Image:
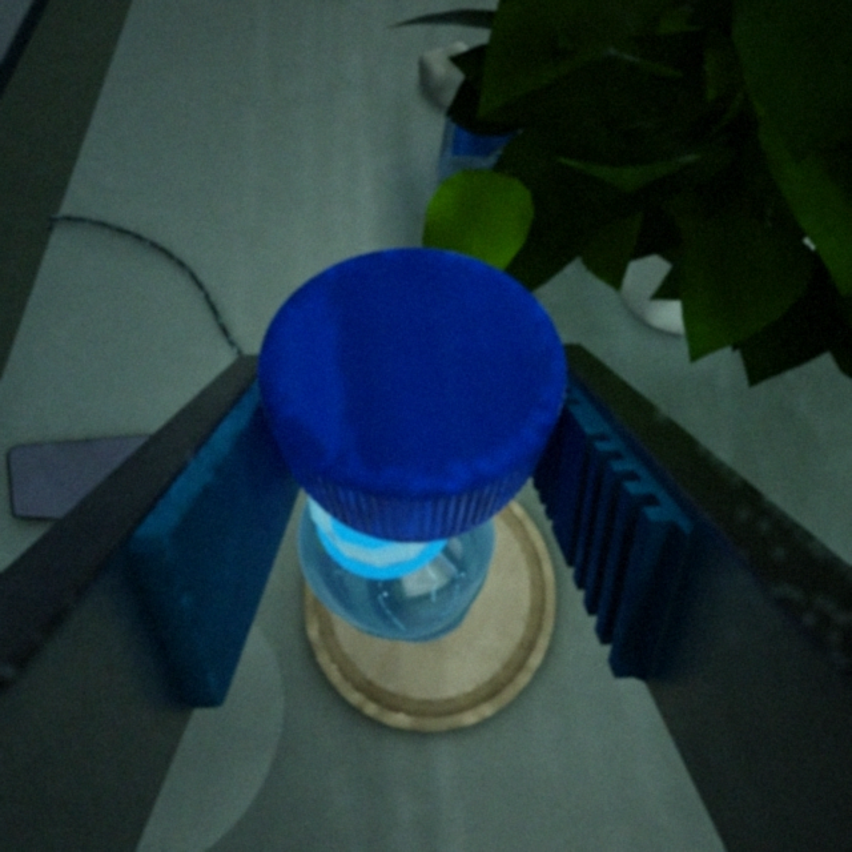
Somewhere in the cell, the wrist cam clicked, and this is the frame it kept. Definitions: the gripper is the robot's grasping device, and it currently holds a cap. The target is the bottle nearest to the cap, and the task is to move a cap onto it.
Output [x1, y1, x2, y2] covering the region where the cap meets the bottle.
[120, 240, 630, 750]
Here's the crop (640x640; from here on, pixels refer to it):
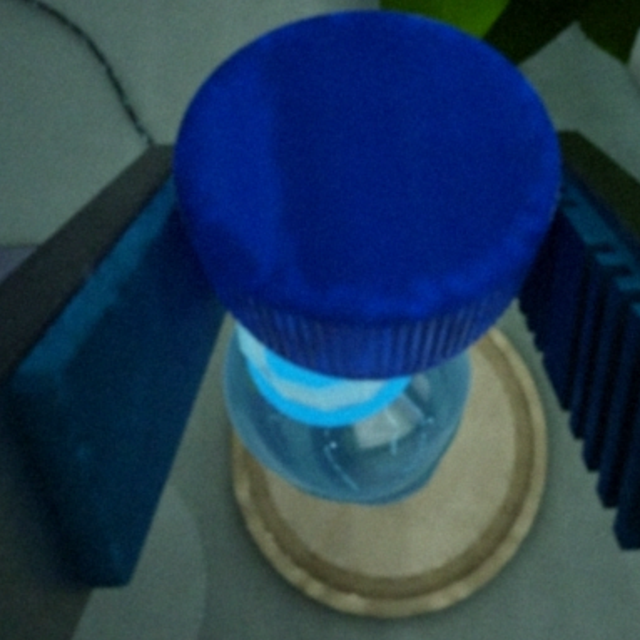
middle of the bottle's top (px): (321, 306)
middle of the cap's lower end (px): (368, 233)
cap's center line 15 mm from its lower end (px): (368, 166)
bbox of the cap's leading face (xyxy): [214, 117, 520, 383]
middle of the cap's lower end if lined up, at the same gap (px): (276, 204)
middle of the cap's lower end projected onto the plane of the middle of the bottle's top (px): (383, 327)
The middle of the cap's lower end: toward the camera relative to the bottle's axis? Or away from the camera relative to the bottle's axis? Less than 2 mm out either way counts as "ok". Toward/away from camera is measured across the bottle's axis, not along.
toward
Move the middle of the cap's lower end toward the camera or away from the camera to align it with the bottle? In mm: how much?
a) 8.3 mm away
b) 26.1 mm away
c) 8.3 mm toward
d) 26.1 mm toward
a
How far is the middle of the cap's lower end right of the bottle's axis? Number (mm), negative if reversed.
10.7
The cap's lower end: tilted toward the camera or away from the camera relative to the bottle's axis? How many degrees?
3° toward
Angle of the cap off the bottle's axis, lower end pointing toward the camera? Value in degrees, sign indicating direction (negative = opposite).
3
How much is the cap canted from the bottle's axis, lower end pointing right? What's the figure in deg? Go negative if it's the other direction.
-5
